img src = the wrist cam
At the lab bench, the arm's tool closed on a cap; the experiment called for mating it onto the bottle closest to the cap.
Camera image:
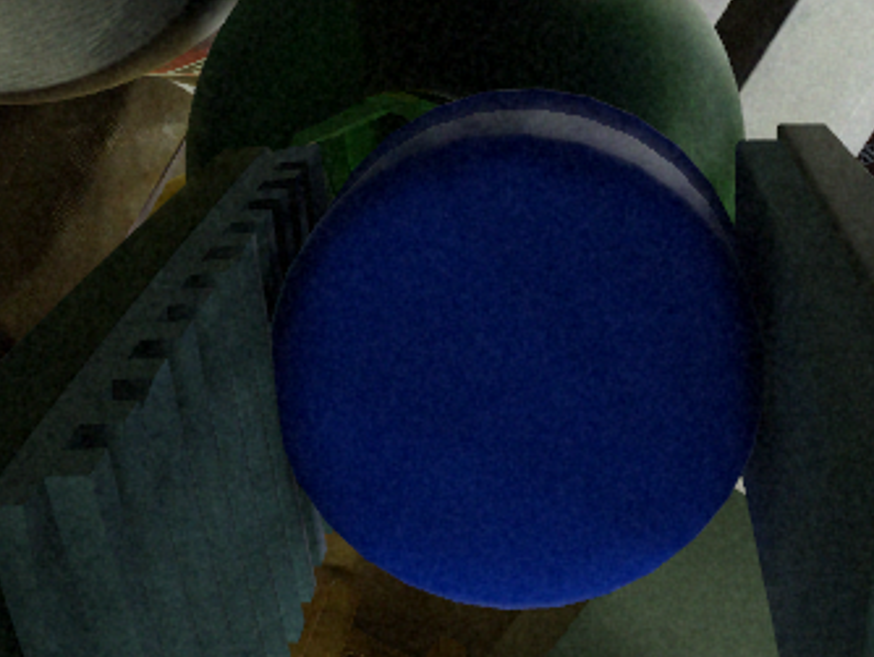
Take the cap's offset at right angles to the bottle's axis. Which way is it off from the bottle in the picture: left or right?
Right
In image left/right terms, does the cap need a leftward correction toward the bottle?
Yes
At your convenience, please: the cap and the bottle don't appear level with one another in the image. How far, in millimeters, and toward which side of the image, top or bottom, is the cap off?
Toward the bottom, 2.5 mm
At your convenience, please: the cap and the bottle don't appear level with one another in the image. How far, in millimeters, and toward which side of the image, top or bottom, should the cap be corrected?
Toward the top, 2.5 mm
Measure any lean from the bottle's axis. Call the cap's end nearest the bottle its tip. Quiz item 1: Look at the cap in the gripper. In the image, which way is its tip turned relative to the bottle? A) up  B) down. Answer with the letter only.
A
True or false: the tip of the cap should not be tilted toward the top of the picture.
True
